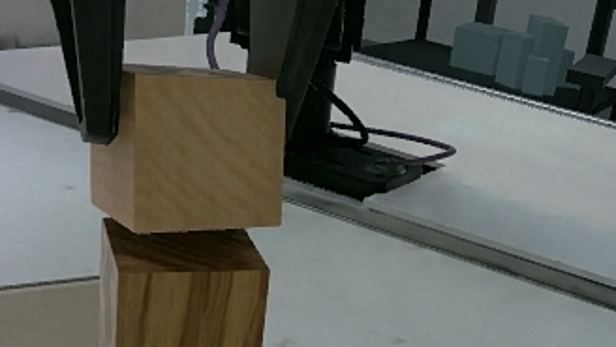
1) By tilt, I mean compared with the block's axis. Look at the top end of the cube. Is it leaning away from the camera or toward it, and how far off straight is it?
Away from the camera, 10 degrees
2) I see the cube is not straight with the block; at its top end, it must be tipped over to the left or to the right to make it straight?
It must be tipped to the right.
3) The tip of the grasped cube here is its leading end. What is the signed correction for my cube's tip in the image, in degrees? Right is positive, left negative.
-3°
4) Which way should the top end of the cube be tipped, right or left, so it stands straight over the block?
It should be tipped right.
